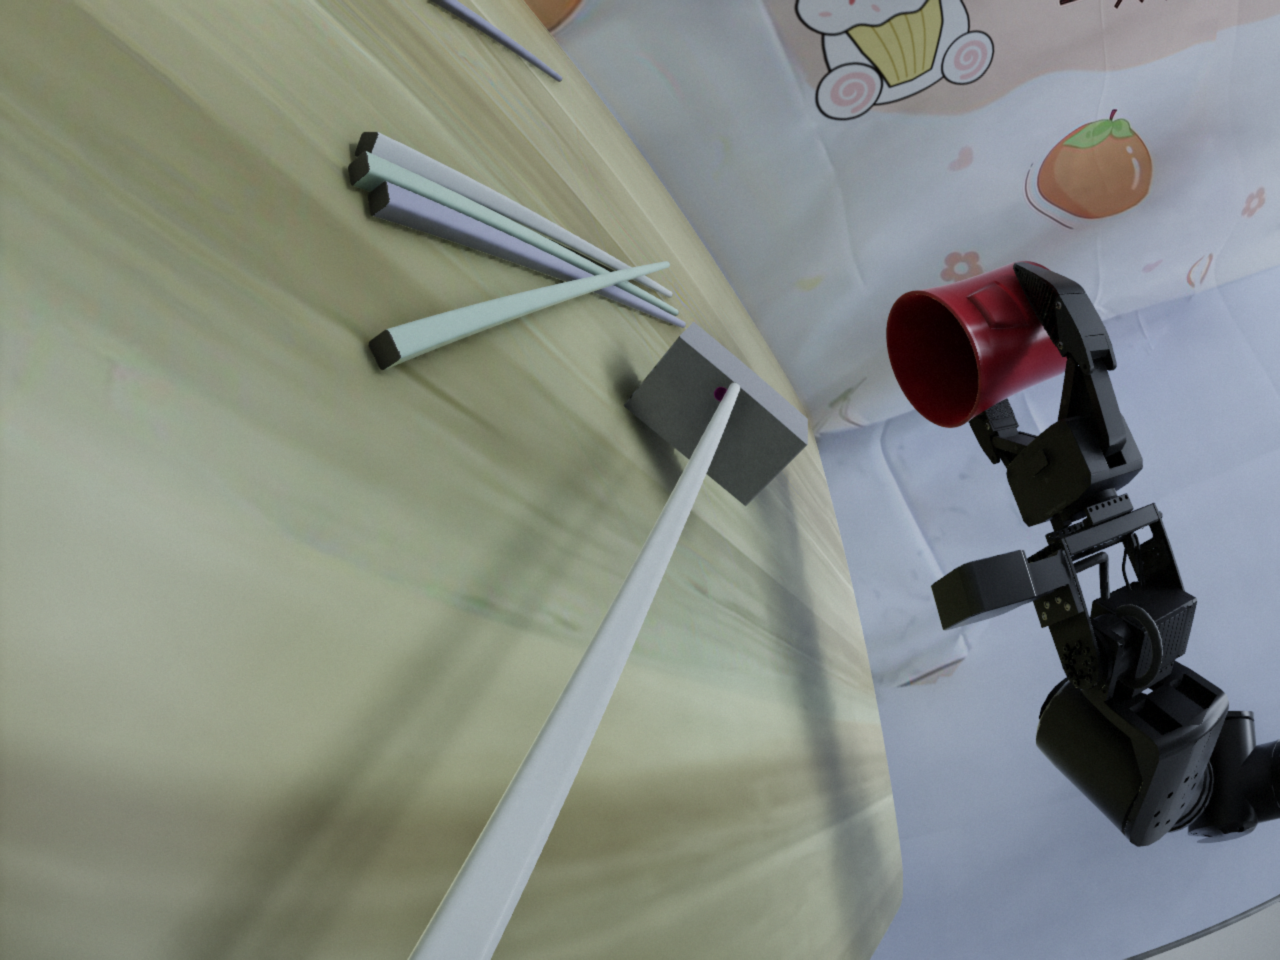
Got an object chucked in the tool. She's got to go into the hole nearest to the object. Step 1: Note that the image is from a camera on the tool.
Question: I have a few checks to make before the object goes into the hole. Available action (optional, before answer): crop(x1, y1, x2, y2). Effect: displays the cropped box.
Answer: crop(690, 340, 790, 440)
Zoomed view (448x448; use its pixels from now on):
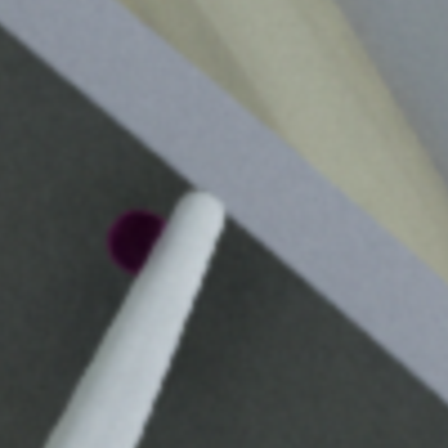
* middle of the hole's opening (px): [141, 242]
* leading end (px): [201, 211]
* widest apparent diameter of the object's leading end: 49 px
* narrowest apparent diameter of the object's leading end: 46 px
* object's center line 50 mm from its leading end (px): [106, 414]
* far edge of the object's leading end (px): [192, 232]
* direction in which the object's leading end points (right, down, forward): [0.27, -0.41, 0.87]
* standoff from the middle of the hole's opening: 6.1 mm
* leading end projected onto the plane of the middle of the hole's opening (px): [209, 191]
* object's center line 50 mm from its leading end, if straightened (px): [119, 420]
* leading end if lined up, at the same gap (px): [131, 263]

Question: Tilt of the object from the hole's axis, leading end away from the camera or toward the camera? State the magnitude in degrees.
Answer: 0 degrees

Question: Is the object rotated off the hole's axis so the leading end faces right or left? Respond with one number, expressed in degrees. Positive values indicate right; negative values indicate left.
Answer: +1

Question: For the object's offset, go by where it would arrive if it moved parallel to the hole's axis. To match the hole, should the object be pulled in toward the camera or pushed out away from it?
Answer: Pushed out

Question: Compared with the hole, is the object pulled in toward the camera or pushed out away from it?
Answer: Pulled in
